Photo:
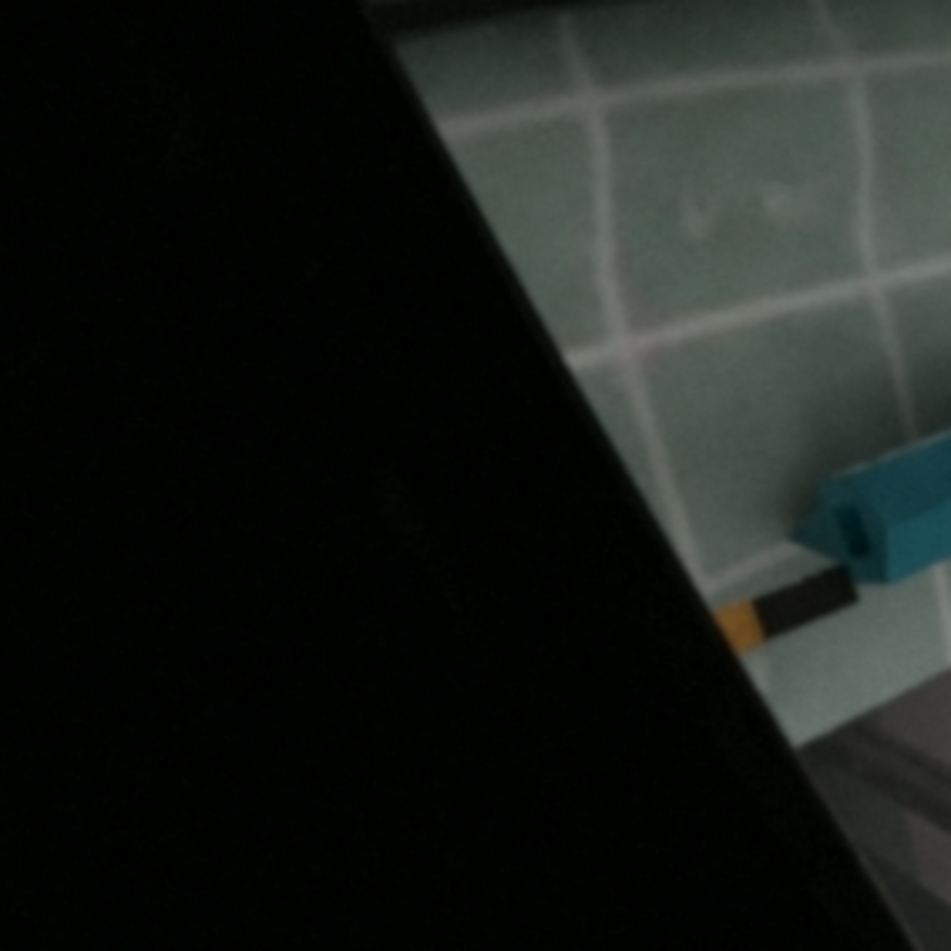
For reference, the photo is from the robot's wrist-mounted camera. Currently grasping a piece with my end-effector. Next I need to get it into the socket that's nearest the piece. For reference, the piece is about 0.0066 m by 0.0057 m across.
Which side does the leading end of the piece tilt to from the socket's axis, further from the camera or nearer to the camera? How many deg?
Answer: 11° further
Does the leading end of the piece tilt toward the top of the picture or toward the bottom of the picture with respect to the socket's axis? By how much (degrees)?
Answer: 2° down
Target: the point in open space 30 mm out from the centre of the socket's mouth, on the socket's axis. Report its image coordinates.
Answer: (671, 610)
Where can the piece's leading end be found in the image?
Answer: (845, 583)
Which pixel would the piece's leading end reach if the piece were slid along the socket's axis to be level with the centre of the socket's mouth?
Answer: (870, 572)
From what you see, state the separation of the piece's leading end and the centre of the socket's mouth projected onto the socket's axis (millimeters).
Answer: 4
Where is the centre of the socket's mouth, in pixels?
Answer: (853, 532)
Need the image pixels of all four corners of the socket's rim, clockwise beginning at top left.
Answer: (832, 507), (856, 504), (874, 558), (850, 559)
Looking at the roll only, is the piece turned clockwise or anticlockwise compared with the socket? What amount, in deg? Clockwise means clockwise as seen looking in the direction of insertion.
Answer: Can't tell exactly from this view: somewhere between 24° clockwise and 10° anticlockwise. I'd look again from closer, or from another side.
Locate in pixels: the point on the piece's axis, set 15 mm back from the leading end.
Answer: (764, 617)
